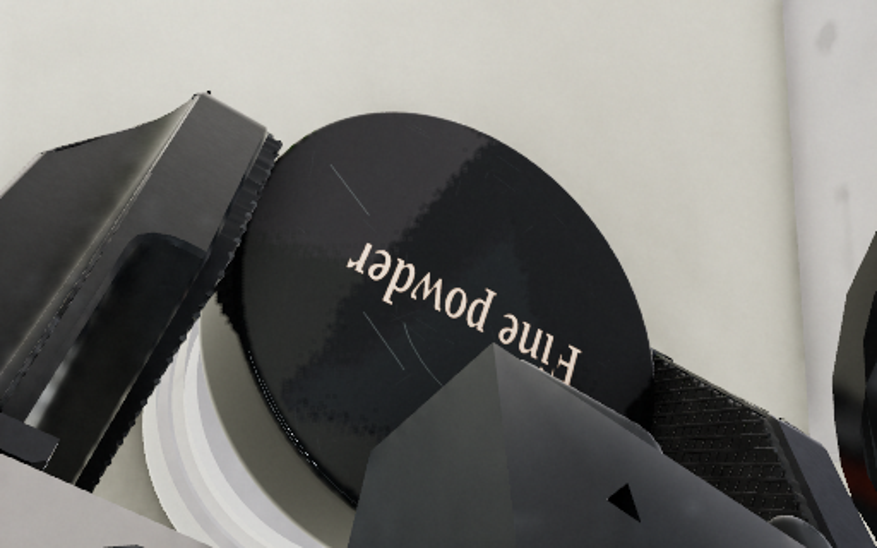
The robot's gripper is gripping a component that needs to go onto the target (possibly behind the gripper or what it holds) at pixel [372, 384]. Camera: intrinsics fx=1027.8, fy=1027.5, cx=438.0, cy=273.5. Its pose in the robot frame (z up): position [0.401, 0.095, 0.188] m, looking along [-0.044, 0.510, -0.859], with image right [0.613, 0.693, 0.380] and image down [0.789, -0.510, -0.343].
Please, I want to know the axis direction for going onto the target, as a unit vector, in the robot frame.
[0.00, 0.00, -1.00]
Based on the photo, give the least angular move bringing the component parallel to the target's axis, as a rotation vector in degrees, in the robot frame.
[10, 0, 0]
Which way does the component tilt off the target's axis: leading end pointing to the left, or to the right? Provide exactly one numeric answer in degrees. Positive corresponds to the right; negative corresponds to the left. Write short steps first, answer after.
Leading end at [416, 353]
10 mm back along its center line: [460, 319]
If it were straight, that would be at [450, 328]
The difference has a component of 11.3 px to the right
At about 8.59 px/mm, that's 11.3 / 8.59 = 1.3 mm
Its back end leans asin(1.3 / 10) = 7° that way, so its leading end points to the left
Answer: -7
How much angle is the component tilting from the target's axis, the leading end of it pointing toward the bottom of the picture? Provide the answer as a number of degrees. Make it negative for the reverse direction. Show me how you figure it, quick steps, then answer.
Leading end at [416, 353]
10 mm back along its center line: [460, 319]
If it were straight, that would be at [450, 328]
The difference has a component of 10.4 px toward the top of the picture
At about 8.76 px/mm, that's 10.4 / 8.76 = 1.2 mm
Its back end leans asin(1.2 / 10) = 7° that way, so its leading end points toward the bottom of the picture
Answer: 7
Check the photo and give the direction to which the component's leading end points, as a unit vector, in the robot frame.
[0.00, -0.18, -0.98]
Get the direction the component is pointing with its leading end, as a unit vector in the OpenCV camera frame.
[-0.50, 0.43, 0.75]
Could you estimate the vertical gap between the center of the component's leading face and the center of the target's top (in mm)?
16.0 mm
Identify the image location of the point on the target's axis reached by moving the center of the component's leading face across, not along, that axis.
[416, 350]
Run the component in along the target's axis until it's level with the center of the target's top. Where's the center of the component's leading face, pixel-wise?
[372, 388]
